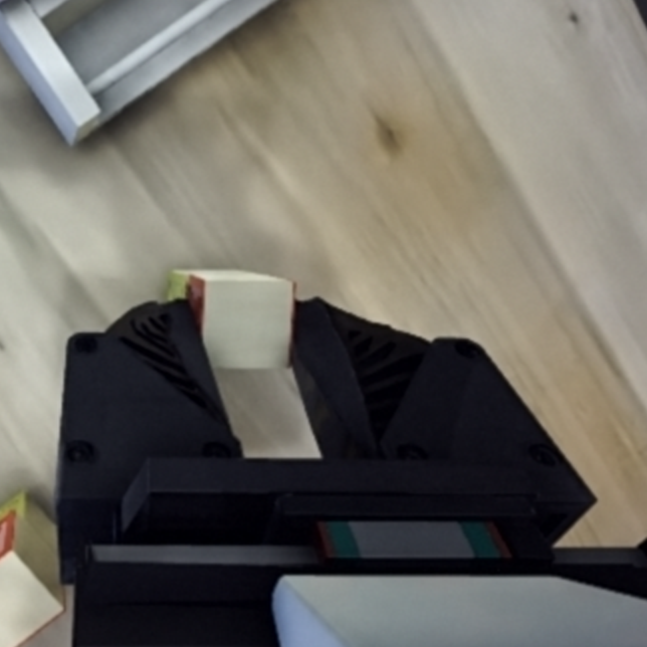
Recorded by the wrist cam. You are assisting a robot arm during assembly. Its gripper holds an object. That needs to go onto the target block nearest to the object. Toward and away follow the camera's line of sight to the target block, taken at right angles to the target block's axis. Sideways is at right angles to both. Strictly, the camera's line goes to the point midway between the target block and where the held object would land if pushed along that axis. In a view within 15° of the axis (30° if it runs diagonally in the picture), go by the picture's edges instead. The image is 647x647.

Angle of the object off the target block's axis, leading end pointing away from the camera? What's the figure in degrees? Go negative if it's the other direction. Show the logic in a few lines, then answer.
If it were straight, the object would be seen about 20° from end-on
It's seen about 15° from end-on
Its tail end leans 20 - 15 = 5° nearer to the camera, so its leading end points further from the camera
Answer: 5
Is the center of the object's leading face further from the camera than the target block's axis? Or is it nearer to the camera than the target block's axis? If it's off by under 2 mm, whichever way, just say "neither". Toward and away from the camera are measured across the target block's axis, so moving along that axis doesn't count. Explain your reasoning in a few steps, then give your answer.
Leading end at (227, 313), target block at (222, 312)
Gap along the axis ≈ 3.8 mm
Pushed straight on, it lands at (224, 312)
Its miss has a component of 1.0 px further from the camera
Scale that way ≈ 2.51 px/mm
Offset = 1.0 / 2.51 = 0.4 mm
Answer: neither
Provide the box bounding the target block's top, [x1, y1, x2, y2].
[182, 274, 262, 351]
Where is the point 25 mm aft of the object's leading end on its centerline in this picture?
(244, 323)
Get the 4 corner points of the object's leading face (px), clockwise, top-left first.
(188, 273), (269, 275), (265, 352), (185, 350)
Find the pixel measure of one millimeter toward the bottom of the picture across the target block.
2.6
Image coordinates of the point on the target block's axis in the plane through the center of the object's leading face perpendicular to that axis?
(225, 314)
